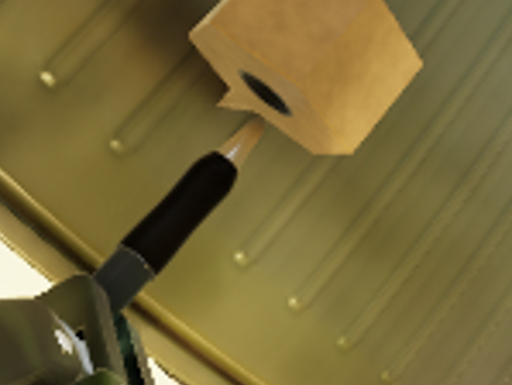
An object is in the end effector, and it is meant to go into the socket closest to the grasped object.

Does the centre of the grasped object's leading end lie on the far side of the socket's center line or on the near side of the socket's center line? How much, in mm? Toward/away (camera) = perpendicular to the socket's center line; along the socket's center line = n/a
Can't tell exactly from this view: probably between 6 mm to the near side and 10 mm to the far side. I'd look again from closer, or from another side.
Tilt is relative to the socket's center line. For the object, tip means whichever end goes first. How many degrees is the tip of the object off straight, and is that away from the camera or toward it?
20°, away from the camera
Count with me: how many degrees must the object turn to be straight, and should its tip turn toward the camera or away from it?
20 degrees, toward the camera.
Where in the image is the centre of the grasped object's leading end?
(262, 120)
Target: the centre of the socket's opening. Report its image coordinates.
(265, 93)
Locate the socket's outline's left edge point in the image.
(242, 73)
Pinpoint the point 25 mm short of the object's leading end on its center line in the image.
(199, 191)
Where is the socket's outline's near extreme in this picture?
(269, 88)
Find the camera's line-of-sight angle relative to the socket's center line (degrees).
77
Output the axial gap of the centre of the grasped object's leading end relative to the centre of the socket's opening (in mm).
5
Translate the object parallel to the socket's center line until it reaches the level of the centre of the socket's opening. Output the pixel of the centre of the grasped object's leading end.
(275, 105)
